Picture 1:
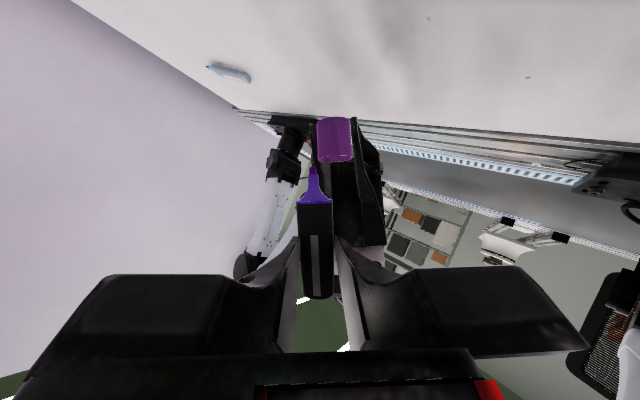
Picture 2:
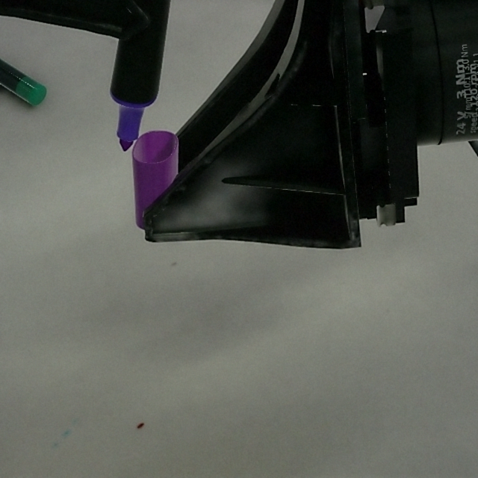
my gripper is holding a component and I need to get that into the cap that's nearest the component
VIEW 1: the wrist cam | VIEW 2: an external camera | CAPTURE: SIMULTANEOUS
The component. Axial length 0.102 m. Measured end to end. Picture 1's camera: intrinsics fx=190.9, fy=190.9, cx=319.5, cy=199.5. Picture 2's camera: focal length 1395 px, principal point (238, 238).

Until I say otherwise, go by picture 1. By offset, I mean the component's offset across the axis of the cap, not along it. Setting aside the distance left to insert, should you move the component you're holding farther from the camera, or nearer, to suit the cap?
Farther
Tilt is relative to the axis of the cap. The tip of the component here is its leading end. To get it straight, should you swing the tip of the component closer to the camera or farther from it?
farther
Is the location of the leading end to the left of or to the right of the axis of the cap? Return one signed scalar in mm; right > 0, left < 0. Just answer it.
-17.3
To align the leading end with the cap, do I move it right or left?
right
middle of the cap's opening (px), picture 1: (335, 159)
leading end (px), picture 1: (312, 165)
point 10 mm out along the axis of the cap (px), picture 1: (335, 171)
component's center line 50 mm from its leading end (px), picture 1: (315, 231)
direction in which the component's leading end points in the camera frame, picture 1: [-0.04, -1.00, -0.08]
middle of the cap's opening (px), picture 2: (155, 146)
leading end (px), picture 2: (124, 151)
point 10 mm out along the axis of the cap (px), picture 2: (154, 122)
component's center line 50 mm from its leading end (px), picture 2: (143, 28)
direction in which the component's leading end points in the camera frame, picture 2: [-0.18, 0.82, 0.55]
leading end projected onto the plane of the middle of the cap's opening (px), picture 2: (125, 166)
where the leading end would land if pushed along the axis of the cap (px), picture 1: (312, 157)
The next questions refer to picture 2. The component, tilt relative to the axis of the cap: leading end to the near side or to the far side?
far side
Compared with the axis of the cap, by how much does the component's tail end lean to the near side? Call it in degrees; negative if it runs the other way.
3
